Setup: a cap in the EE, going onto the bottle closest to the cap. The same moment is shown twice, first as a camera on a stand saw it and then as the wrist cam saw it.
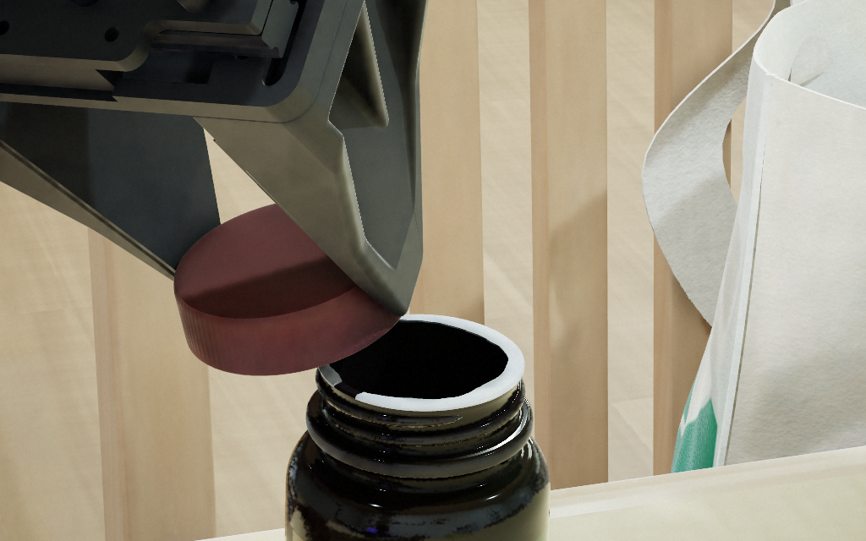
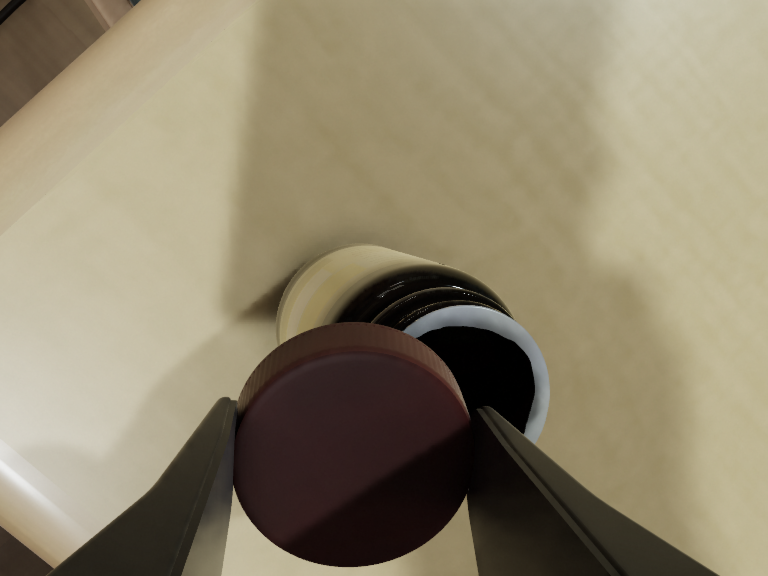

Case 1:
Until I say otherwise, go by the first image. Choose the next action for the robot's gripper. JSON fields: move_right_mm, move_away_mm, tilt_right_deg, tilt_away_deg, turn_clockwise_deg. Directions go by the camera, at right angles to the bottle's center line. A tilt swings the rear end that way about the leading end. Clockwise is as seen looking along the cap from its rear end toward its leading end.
{"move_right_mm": 21.4, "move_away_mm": -7.7, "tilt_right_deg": 13, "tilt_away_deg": 5, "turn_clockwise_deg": 0}
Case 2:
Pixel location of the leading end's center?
(298, 310)
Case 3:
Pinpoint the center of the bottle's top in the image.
(420, 358)
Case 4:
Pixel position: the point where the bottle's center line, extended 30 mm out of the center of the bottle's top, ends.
(424, 201)
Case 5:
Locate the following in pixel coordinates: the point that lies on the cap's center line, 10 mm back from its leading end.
(285, 262)
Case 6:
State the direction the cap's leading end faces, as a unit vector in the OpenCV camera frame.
[0.20, 0.84, 0.50]
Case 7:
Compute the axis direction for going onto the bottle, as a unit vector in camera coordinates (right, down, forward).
[-0.02, 0.90, 0.43]
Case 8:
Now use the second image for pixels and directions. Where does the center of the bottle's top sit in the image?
(462, 400)
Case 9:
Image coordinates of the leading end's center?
(351, 431)
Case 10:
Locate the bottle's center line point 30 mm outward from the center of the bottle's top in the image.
(532, 450)
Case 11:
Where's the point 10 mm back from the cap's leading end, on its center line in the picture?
(354, 459)
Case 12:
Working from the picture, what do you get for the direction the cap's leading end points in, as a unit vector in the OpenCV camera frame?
[-0.10, -0.30, 0.95]
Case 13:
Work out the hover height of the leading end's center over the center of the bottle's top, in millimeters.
5.2
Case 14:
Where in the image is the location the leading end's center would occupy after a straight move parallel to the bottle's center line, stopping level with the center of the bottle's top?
(344, 422)
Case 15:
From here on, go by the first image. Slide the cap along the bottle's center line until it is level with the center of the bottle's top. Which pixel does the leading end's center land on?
(298, 337)
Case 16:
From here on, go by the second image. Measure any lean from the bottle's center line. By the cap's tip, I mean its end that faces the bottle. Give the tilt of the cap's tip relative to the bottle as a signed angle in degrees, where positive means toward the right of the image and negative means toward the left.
+9°
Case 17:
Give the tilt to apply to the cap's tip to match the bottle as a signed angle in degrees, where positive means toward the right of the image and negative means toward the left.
-9°
